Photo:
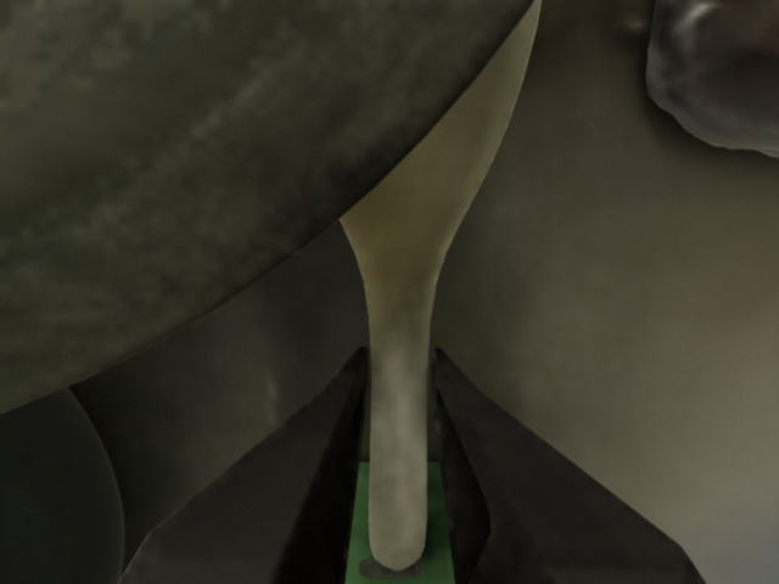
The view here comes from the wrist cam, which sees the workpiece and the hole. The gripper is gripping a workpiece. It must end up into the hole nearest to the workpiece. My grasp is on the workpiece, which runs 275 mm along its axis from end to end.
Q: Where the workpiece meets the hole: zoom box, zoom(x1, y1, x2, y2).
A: zoom(240, 314, 510, 584)
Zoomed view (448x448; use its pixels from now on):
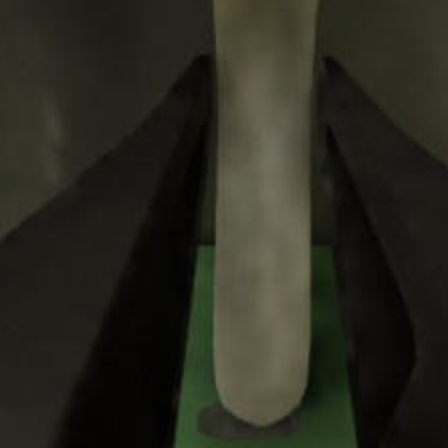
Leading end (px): [261, 409]
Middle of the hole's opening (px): [248, 419]
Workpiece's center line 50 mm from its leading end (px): [262, 266]
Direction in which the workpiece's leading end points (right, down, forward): [0.00, 0.97, 0.24]
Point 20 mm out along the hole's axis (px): [249, 357]
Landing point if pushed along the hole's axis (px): [261, 412]
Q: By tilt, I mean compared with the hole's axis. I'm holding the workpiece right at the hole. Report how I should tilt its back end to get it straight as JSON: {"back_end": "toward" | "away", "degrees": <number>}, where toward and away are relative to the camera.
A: {"back_end": "away", "degrees": 6}
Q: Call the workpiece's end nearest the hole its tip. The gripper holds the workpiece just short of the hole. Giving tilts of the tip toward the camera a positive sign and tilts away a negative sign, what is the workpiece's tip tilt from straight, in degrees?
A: -6°
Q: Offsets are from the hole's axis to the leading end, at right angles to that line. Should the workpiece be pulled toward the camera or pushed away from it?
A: pulled
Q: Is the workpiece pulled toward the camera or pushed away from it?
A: pushed
